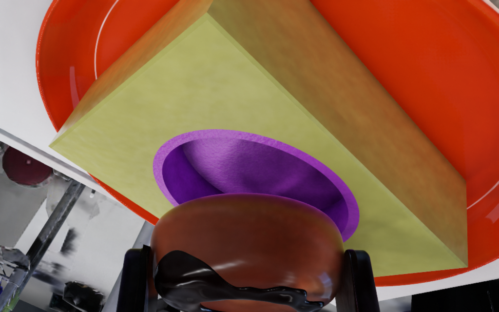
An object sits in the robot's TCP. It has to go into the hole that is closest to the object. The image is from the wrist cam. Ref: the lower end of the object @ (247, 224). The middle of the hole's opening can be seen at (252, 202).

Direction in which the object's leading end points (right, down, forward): [0.02, -0.87, 0.50]
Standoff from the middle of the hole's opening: 7.1 mm
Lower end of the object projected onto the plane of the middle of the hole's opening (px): (253, 206)
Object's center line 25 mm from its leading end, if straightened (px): (224, 296)
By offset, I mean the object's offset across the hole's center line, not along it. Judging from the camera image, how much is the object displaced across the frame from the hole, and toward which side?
0.8 mm toward the right
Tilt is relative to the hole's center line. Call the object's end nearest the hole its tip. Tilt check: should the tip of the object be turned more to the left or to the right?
right
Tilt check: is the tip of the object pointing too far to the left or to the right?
left
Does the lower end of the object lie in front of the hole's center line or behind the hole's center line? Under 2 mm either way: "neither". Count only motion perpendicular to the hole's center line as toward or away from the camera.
Behind
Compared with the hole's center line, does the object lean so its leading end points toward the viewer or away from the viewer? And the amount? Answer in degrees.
Toward, 5°
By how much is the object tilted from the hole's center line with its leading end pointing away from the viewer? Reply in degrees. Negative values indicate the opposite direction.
-5
